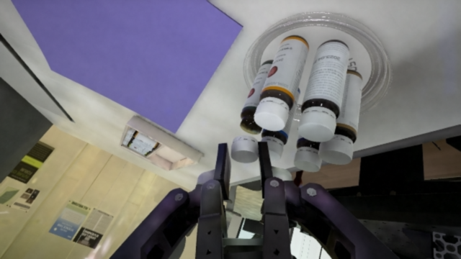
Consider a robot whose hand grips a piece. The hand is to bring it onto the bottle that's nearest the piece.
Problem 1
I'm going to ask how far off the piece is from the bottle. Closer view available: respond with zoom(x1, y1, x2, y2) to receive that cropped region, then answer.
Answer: zoom(190, 90, 290, 190)
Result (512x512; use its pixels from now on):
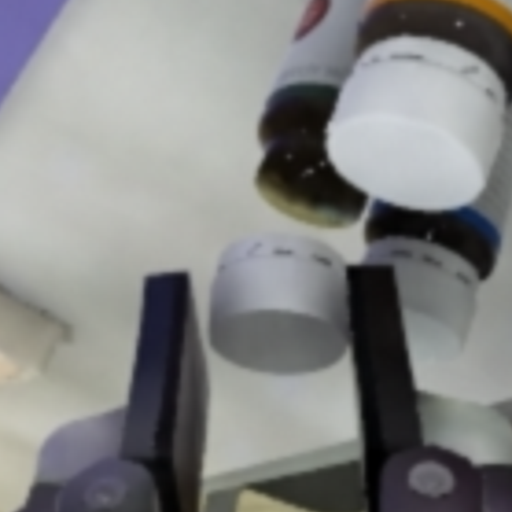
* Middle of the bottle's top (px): [308, 197]
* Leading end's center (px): [282, 268]
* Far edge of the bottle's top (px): [299, 221]
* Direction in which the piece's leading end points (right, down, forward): [0.10, -0.82, 0.57]
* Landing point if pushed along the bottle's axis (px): [306, 206]
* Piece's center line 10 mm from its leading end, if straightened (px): [261, 324]

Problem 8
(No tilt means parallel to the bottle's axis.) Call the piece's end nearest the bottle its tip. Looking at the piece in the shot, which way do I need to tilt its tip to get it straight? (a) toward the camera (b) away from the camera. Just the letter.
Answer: a

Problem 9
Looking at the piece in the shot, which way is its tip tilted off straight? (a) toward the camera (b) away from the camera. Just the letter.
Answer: b

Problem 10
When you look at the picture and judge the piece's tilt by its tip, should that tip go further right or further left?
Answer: The tip should go further right.

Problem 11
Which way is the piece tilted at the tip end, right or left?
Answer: Left

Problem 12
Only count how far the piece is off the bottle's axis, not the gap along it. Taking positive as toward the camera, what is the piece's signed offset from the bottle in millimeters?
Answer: -3.2 mm

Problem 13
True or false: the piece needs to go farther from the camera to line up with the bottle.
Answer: False
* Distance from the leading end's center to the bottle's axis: 3.2 mm
